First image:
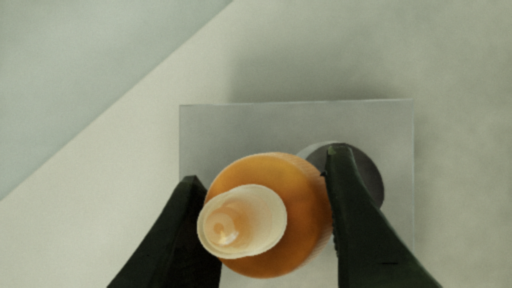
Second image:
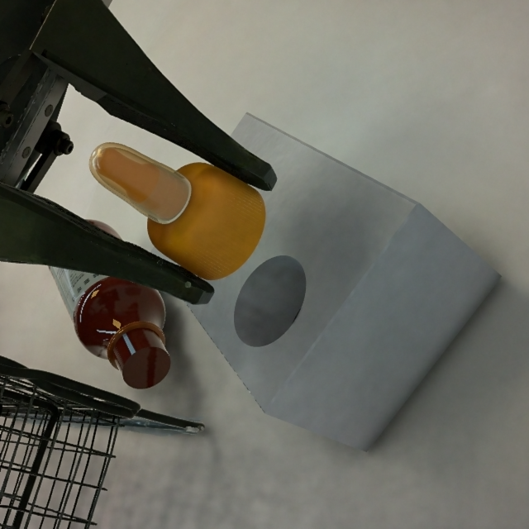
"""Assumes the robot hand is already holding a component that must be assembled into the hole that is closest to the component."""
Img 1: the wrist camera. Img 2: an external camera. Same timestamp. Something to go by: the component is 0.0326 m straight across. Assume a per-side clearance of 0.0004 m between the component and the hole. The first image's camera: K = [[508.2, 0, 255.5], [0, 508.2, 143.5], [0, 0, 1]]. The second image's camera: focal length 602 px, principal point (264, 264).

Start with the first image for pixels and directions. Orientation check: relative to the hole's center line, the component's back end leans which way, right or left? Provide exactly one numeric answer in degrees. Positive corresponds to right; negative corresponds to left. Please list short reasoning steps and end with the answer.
Leading end at (276, 211)
30 mm back along its center line: (244, 215)
If it were straight, that would be at (246, 227)
The difference has a component of 1.7 px left
At about 4.39 px/mm, that's 1.7 / 4.39 = 0.4 mm
Its back end leans asin(0.4 / 30) = 1° that way, so its leading end points right
Answer: -1
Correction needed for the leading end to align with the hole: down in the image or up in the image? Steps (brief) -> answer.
Leading end at (276, 211), hole at (330, 193)
Gap along the axis ≈ 27.2 mm
Pushed straight in, it lands at (294, 202)
Its miss has a component of 9.8 px down in the image
Scale that way ≈ 3.09 px/mm
Offset = 9.8 / 3.09 = 3.2 mm
Answer: up
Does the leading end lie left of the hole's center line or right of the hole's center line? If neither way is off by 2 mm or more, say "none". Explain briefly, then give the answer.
Leading end at (276, 211), hole at (330, 193)
Gap along the axis ≈ 27.2 mm
Pushed straight in, it lands at (294, 202)
Its miss has a component of 36.3 px left
Scale that way ≈ 3.07 px/mm
Offset = 36.3 / 3.07 = 11.8 mm
Answer: left
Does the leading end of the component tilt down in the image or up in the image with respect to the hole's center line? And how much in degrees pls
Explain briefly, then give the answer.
Leading end at (276, 211)
30 mm back along its center line: (244, 215)
If it were straight, that would be at (246, 227)
The difference has a component of 12.0 px up in the image
At about 4.58 px/mm, that's 12.0 / 4.58 = 2.6 mm
Its back end leans asin(2.6 / 30) = 5° that way, so its leading end points down in the image
Answer: 5° down
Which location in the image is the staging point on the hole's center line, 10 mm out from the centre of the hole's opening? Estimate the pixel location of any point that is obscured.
(326, 195)
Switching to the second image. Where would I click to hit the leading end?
(226, 232)
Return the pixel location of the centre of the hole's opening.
(268, 300)
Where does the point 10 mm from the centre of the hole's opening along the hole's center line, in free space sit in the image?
(247, 288)
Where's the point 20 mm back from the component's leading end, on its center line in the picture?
(180, 204)
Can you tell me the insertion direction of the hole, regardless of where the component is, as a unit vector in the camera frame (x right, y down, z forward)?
[0.68, 0.41, 0.60]
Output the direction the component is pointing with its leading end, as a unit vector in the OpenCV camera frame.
[0.64, 0.38, 0.67]
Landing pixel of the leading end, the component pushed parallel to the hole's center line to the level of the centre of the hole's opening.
(284, 267)
